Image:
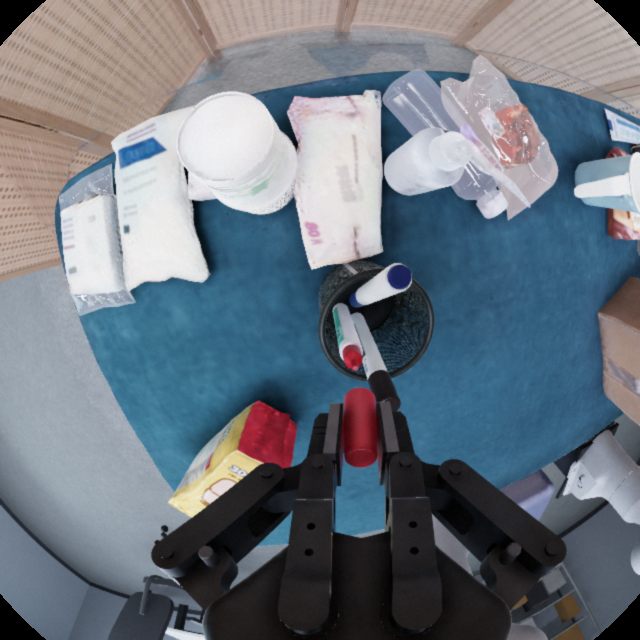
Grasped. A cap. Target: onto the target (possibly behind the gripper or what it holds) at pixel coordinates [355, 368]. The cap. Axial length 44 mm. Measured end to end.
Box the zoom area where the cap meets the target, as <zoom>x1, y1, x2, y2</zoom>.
<zoom>300, 350, 400, 450</zoom>
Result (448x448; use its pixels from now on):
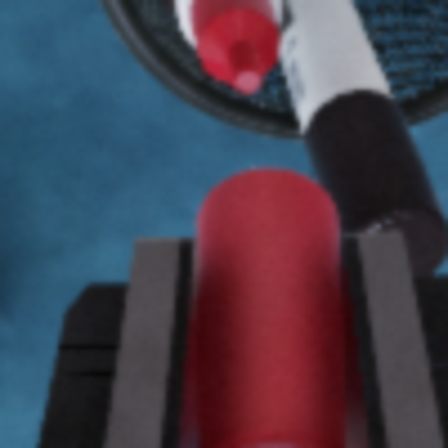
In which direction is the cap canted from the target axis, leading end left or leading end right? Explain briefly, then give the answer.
Leading end at (267, 225)
30 mm back along its center line: (271, 391)
If it were straight, that would be at (313, 384)
The difference has a component of 42.1 px left
At about 9.65 px/mm, that's 42.1 / 9.65 = 4.4 mm
Its tail end leans asin(4.4 / 30) = 8° that way, so its leading end points right
So: right
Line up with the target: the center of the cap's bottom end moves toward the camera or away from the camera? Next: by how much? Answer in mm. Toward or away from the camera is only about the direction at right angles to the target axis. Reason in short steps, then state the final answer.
Leading end at (267, 225), target at (249, 82)
Gap along the axis ≈ 27.7 mm
Pushed straight on, it lands at (234, 116)
Its miss has a component of 28.5 px away from the camera
Scale that way ≈ 6.11 px/mm
Offset = 28.5 / 6.11 = 4.7 mm
So: 4.7 mm toward
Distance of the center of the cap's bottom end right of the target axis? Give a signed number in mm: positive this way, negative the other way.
-3.4
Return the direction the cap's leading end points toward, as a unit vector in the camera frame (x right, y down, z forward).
[0.10, -0.35, 0.93]
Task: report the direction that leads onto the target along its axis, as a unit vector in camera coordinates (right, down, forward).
[-0.05, -0.32, 0.95]
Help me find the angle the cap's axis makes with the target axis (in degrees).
8
